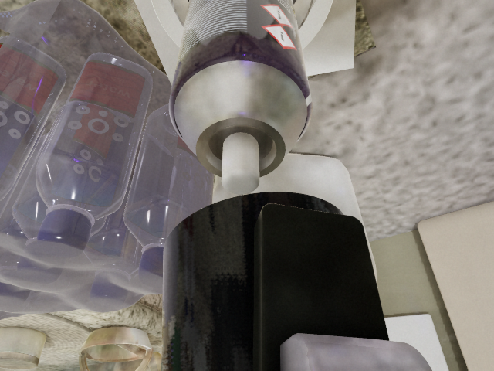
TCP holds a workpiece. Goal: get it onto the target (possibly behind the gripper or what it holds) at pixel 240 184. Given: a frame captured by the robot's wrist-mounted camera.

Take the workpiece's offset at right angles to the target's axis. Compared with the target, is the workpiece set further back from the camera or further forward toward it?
Further back

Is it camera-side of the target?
No.

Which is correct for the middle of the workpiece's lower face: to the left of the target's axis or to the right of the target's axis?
right

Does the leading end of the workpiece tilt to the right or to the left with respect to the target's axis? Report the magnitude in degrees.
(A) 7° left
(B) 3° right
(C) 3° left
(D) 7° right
A

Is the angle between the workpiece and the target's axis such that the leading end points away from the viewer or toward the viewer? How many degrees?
away, 1°

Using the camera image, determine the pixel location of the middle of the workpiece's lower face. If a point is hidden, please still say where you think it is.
(257, 249)

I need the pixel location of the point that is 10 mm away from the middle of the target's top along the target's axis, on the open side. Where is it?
(240, 211)

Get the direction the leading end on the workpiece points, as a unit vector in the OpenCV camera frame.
[-0.12, -0.77, 0.63]

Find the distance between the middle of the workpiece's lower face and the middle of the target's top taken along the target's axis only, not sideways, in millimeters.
20 mm

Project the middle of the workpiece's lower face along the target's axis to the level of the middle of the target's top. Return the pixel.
(255, 192)
